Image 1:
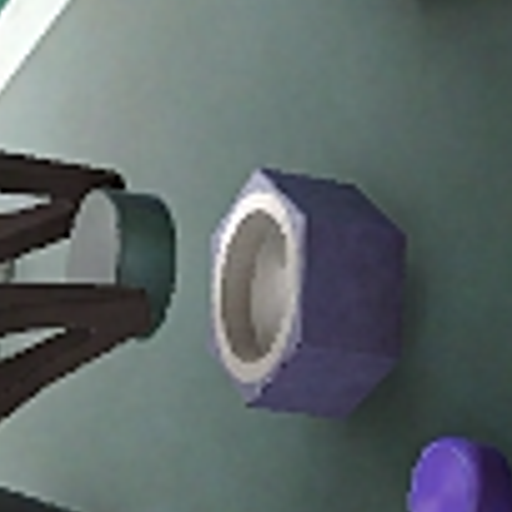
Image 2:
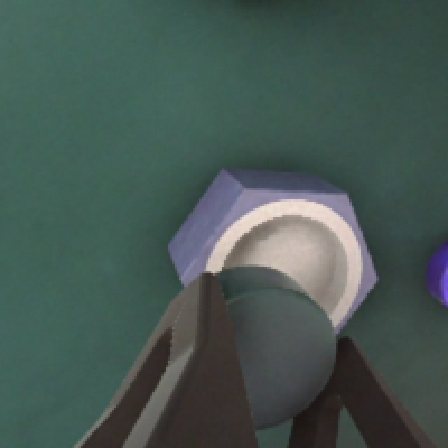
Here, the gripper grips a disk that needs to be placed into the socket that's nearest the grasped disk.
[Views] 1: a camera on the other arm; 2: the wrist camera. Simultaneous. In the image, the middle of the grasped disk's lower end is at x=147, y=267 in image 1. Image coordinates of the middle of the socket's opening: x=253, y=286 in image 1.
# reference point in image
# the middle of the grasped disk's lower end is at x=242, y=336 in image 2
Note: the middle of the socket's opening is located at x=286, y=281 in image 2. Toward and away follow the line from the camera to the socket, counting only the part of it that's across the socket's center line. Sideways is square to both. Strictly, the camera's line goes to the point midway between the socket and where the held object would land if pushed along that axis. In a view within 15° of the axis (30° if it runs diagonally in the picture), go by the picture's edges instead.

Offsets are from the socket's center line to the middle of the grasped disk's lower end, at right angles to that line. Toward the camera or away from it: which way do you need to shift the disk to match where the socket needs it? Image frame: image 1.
Toward

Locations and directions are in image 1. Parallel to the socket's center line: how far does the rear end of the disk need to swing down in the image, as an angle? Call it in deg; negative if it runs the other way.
0

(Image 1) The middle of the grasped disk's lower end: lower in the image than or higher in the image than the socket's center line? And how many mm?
Higher, 1.0 mm
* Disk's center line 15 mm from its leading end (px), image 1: x=93, y=260
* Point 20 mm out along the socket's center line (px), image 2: x=310, y=310
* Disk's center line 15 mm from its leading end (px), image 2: x=259, y=366
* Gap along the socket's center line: 21.5 mm
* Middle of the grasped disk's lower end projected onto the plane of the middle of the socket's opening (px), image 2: x=223, y=301
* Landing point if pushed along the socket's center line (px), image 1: x=222, y=278
